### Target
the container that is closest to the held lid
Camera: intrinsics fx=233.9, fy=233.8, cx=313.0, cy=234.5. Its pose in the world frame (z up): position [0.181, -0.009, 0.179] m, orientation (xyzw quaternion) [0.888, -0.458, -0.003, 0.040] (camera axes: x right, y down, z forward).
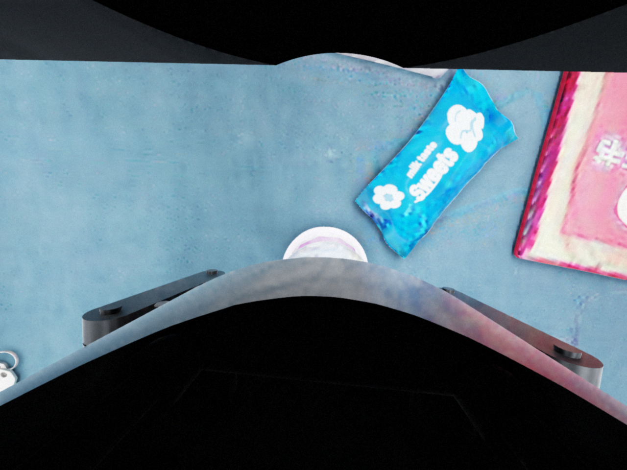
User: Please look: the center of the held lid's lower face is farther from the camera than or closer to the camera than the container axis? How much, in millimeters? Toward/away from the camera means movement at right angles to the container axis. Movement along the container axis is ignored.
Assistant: 7.1 mm farther

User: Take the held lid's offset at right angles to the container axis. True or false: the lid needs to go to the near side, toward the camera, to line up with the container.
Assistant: True

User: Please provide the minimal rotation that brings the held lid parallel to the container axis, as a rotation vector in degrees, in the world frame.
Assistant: [4, 4, 0]

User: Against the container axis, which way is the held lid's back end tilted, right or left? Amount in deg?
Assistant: 6° left

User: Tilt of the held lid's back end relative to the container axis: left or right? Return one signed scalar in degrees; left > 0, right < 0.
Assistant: 6

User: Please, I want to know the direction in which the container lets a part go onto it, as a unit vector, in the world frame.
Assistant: [0.00, 0.00, -1.00]

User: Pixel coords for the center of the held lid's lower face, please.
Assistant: (325, 288)

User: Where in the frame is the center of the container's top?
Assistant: (325, 275)

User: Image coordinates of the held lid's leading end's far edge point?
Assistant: (338, 331)

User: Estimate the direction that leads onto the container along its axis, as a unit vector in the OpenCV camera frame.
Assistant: [-0.03, -0.07, 1.00]

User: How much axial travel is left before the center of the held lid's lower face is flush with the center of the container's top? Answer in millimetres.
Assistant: Unclear from nearly end-on: probably 0 to 11 mm. A side view would help.

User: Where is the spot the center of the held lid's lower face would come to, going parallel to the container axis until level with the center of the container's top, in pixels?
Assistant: (325, 286)

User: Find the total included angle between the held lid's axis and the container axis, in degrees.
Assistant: 6
